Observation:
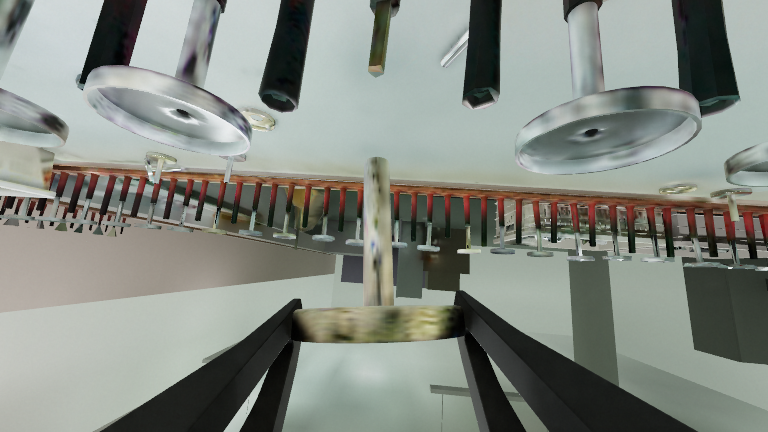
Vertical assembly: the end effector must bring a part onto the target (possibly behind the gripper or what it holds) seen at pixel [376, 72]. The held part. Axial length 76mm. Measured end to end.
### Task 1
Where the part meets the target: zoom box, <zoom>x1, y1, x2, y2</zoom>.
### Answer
<zoom>300, 40, 530, 270</zoom>
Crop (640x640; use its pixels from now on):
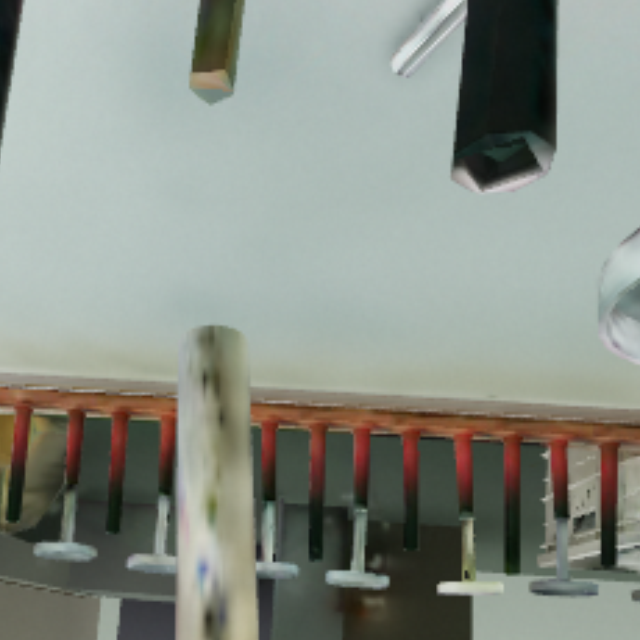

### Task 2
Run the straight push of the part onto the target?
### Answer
No. Swing the part's rear end 5° left and 10° away from the camera, pivoting on its leading end. Shift the part 4.1 mm left and 5.4 mm towards the camera. Then push it straight on.
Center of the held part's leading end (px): (213, 344)
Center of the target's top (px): (211, 89)
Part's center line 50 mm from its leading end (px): (217, 630)
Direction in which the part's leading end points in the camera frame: [-0.02, -0.94, 0.35]
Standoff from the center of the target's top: 46.1 mm
